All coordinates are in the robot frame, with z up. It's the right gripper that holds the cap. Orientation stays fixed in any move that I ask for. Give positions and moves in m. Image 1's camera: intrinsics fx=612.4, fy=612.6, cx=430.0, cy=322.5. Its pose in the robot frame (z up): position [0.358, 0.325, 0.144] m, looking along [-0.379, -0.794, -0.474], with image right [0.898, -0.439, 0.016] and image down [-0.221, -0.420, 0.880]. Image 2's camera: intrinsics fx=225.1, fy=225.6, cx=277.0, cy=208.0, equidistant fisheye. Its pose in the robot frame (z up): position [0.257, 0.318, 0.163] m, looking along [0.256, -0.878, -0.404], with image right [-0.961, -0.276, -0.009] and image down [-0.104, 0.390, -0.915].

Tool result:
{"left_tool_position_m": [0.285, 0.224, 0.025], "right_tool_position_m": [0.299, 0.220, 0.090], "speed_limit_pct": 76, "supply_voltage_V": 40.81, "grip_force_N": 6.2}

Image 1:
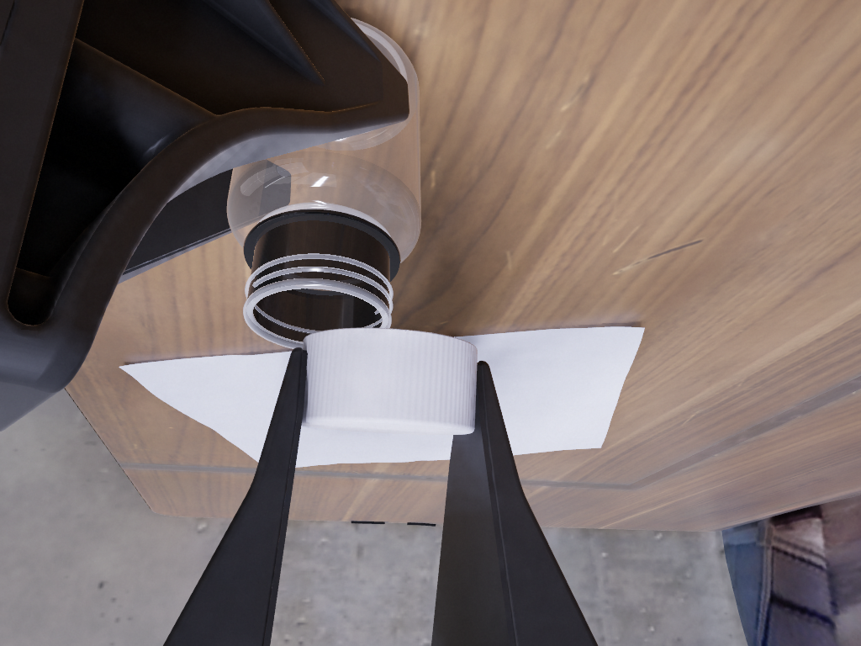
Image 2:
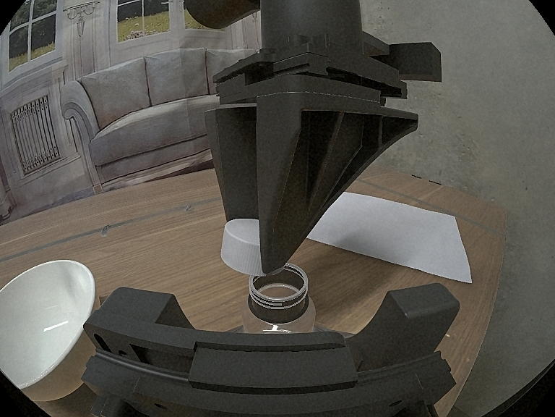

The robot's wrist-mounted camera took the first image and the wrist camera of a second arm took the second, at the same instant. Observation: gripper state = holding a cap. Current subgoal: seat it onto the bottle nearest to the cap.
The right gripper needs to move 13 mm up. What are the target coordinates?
[0.299, 0.220, 0.103]
